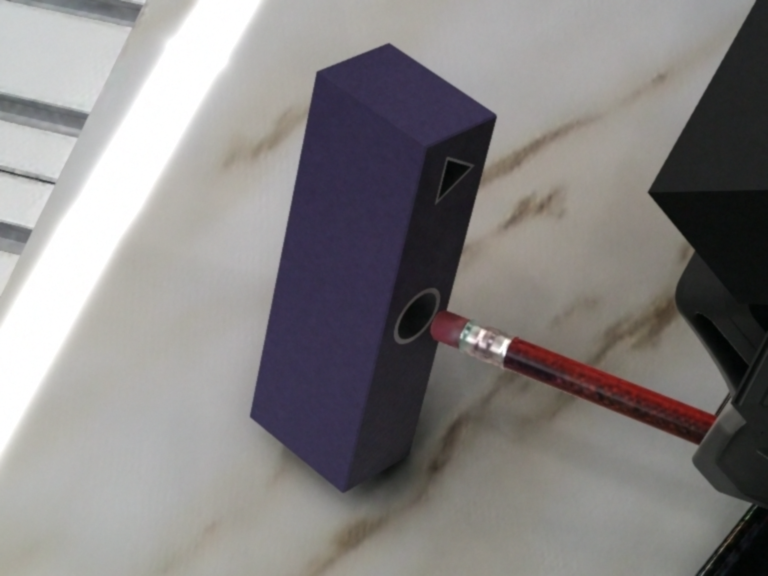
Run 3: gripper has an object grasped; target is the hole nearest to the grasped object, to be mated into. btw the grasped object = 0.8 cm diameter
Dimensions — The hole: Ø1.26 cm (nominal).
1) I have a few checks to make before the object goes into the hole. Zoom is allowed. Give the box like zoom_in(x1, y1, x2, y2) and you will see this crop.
zoom_in(360, 240, 590, 470)
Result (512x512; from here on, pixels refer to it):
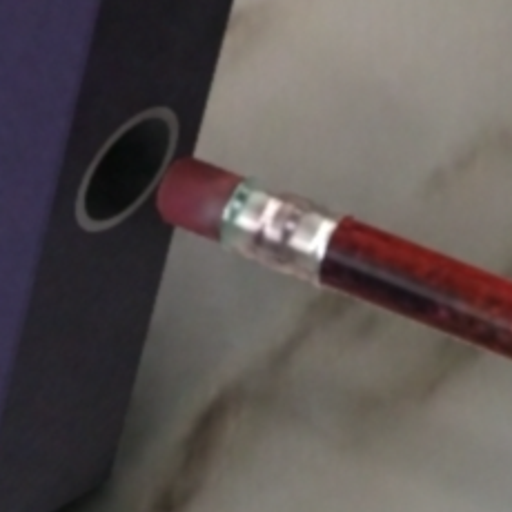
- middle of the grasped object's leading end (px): [170, 185]
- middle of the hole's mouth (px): [127, 169]
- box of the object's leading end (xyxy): [153, 152, 187, 218]
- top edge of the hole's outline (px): [164, 119]
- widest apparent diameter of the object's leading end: 70 px
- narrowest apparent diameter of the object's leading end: 25 px
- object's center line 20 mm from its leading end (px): [342, 253]
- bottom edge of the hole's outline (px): [90, 219]
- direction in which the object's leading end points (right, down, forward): [-0.86, -0.34, 0.38]
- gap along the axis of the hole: 4 mm
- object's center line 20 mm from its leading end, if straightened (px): [313, 292]
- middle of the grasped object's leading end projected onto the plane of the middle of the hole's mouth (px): [144, 166]
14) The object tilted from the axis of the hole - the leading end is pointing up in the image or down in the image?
down
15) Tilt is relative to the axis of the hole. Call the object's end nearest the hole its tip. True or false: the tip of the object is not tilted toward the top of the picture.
True
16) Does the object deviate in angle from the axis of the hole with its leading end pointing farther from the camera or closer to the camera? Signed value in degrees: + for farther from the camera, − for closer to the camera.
-4
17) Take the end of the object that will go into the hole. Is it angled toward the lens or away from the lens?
Toward the lens
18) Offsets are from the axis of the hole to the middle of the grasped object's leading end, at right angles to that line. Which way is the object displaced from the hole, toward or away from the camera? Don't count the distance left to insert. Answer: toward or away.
away
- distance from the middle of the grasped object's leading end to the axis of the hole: 3 mm
